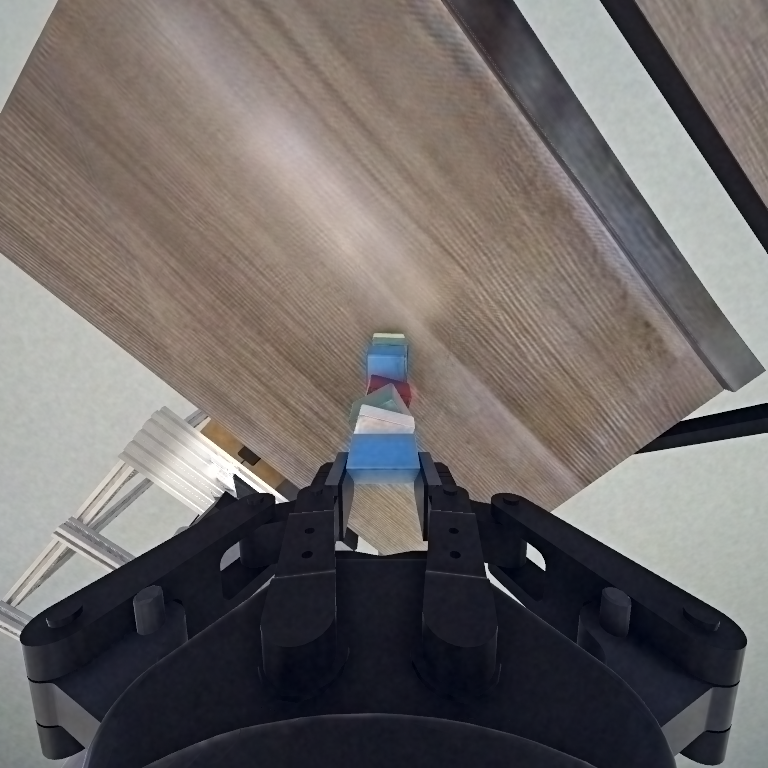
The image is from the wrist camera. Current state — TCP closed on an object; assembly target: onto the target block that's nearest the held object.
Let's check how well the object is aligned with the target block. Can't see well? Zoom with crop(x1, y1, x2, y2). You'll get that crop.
crop(320, 370, 470, 520)
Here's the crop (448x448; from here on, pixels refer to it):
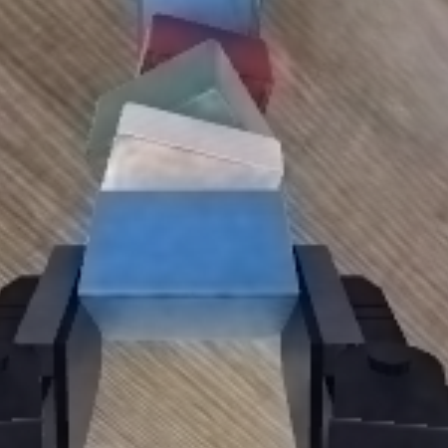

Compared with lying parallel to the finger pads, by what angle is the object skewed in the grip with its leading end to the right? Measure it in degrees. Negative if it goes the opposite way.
0

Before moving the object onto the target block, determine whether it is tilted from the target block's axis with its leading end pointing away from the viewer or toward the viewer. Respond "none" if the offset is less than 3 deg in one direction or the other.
none

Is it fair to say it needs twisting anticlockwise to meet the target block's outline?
No

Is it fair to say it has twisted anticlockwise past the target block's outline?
Yes

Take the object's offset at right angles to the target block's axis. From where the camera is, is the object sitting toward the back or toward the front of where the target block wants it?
front

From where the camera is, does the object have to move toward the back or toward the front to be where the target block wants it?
back

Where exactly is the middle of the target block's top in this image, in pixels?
(180,222)

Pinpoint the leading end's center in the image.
(191,262)

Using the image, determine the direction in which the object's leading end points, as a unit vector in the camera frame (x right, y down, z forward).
[0.01, -0.34, 0.94]

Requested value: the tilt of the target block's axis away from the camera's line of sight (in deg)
29 deg

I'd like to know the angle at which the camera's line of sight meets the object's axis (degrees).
32 deg

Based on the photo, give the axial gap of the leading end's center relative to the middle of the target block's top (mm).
17.4 mm

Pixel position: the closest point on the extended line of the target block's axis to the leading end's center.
(178,274)

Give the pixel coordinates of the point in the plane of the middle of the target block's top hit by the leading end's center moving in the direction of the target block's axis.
(192,211)
